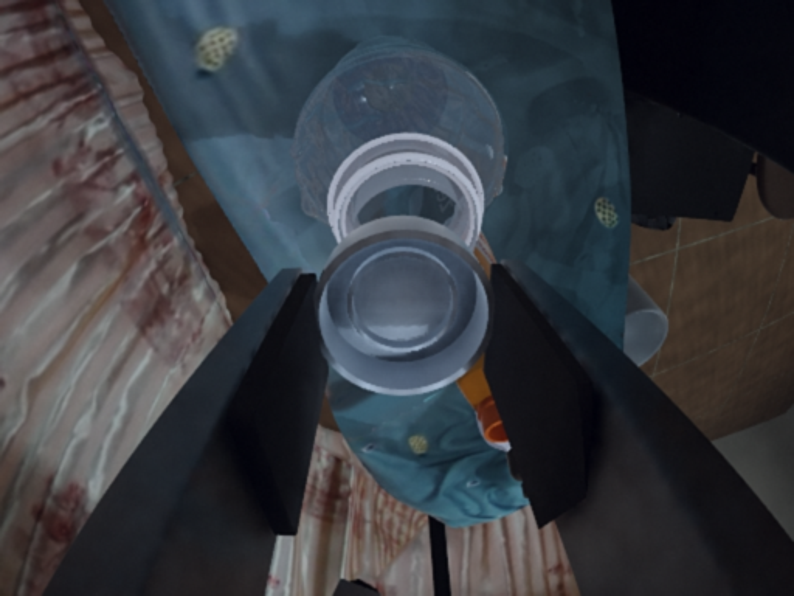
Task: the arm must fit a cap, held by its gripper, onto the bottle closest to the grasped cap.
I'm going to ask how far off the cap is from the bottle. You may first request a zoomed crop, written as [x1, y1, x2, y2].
[240, 110, 590, 460]
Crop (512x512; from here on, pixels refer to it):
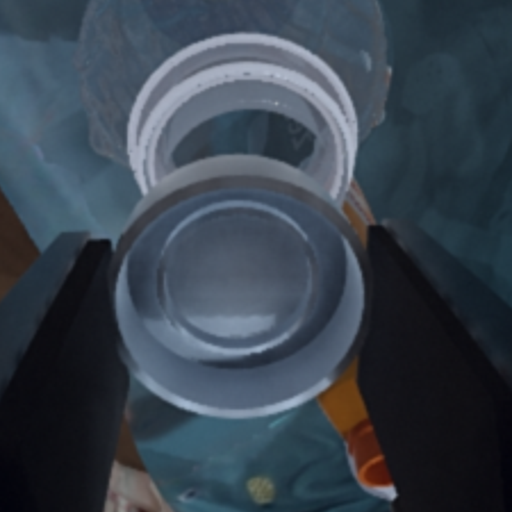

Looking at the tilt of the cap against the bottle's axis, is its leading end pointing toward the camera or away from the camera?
Away

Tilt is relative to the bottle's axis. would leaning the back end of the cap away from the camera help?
yes

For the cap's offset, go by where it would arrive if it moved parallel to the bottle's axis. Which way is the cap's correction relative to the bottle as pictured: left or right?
Right

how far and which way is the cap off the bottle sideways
3 mm left

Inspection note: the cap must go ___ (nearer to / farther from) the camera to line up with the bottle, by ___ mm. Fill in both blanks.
Nearer to, 7 mm
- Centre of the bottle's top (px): [249, 189]
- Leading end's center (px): [236, 270]
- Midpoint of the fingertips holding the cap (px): [239, 310]
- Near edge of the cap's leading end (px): [224, 153]
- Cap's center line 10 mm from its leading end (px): [239, 302]
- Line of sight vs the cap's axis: 24°
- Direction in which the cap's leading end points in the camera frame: [-0.03, -0.41, 0.91]
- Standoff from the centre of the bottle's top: 10 mm
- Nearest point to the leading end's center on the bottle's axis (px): [253, 226]
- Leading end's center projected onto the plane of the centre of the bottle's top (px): [234, 230]
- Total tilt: 14°
